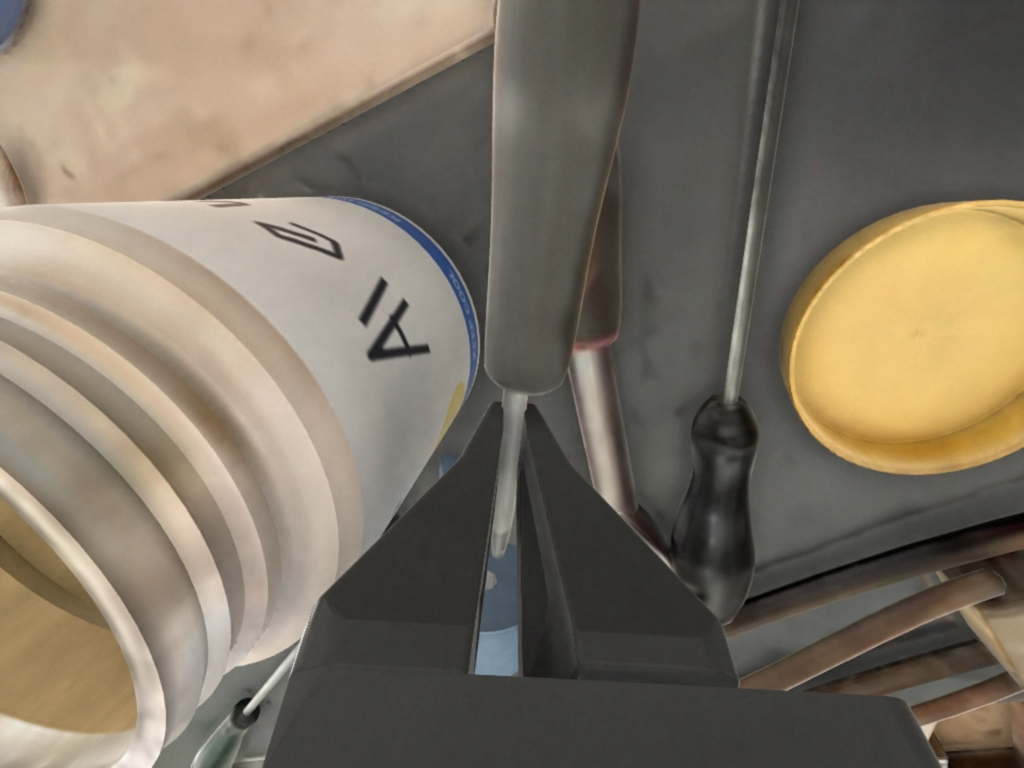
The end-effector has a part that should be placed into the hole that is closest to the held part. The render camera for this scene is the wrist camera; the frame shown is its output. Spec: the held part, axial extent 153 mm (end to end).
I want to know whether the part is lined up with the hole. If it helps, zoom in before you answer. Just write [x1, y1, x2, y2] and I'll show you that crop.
[410, 490, 540, 620]
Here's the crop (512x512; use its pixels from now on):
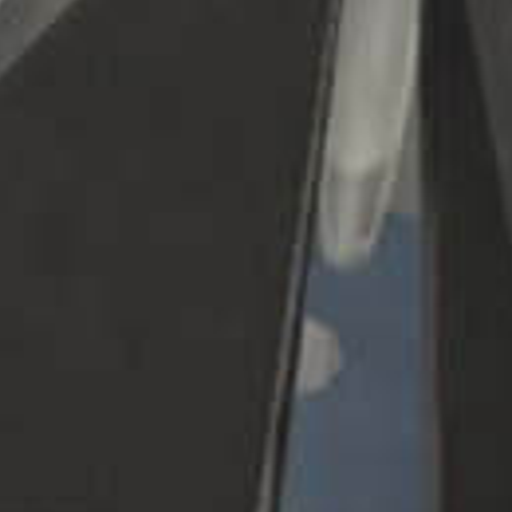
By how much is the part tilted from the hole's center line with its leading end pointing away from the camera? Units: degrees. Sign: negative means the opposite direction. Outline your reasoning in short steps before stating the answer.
Leading end at (345, 255)
20 mm back along its center line: (367, 74)
If it were straight, that would be at (368, 51)
The difference has a component of 20.6 px toward the camera
At about 8.34 px/mm, that's 20.6 / 8.34 = 2.5 mm
Its tail end leans asin(2.5 / 20) = 7° that way, so its leading end points away from the camera
Answer: 7
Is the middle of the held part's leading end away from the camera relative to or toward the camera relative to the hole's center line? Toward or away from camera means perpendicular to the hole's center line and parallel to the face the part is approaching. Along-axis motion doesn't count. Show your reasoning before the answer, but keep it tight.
Leading end at (345, 255), hole at (290, 352)
Gap along the axis ≈ 9.1 mm
Pushed straight in, it lands at (336, 341)
Its miss has a component of 16.5 px away from the camera
Scale that way ≈ 9.42 px/mm
Offset = 16.5 / 9.42 = 1.8 mm
Answer: away
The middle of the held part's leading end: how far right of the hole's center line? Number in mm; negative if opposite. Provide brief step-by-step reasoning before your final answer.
Leading end at (345, 255), hole at (290, 352)
Gap along the axis ≈ 9.1 mm
Pushed straight in, it lands at (336, 341)
Its miss has a component of 44.6 px right
Scale that way ≈ 12.25 px/mm
Offset = 44.6 / 12.25 = 3.6 mm
Answer: 3.6
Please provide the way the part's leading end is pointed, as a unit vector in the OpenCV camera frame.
[-0.09, 0.86, 0.50]
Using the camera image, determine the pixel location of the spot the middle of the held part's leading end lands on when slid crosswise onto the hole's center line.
(298, 266)
